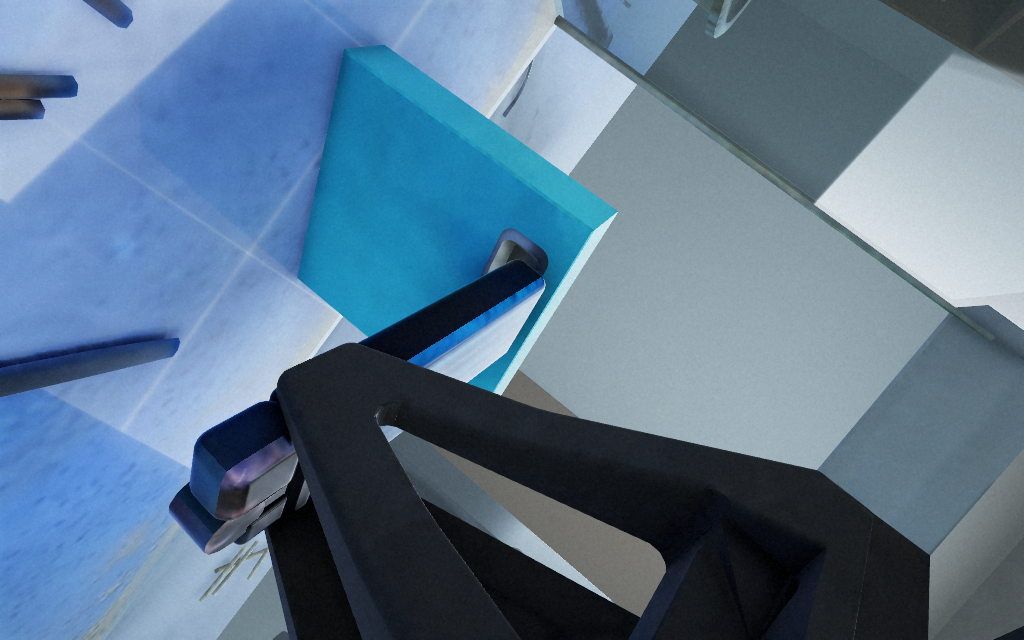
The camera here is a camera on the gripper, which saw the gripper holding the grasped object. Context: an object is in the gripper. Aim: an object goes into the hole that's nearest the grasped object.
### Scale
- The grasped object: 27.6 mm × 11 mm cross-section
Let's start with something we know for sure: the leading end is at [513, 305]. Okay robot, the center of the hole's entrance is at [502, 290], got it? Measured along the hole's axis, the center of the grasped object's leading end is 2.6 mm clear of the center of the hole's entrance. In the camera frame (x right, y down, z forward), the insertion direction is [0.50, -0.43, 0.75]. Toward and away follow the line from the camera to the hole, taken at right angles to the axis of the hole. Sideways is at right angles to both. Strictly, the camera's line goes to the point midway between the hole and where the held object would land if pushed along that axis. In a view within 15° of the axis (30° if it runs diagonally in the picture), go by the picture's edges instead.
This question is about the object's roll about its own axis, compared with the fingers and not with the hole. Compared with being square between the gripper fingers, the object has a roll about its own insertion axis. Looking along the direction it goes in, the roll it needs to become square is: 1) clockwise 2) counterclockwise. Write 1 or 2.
2
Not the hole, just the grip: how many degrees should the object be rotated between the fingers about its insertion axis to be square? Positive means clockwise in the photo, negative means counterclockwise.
-3°
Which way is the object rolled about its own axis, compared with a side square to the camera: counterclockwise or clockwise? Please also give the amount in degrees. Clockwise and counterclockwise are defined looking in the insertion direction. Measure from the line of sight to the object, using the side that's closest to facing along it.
counterclockwise, 22°
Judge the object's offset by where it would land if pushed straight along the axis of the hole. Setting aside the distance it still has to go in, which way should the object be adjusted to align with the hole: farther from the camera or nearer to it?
Farther
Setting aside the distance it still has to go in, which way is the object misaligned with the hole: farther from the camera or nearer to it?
Nearer
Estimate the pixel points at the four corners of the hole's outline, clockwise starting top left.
[505, 234], [543, 263], [500, 339], [467, 313]
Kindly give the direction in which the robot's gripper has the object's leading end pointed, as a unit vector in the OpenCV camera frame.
[0.52, -0.36, 0.77]
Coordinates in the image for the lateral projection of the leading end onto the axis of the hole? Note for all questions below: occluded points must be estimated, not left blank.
[497, 294]
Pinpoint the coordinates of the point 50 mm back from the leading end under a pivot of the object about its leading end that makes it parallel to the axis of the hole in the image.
[382, 413]
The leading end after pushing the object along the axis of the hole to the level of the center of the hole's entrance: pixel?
[518, 301]
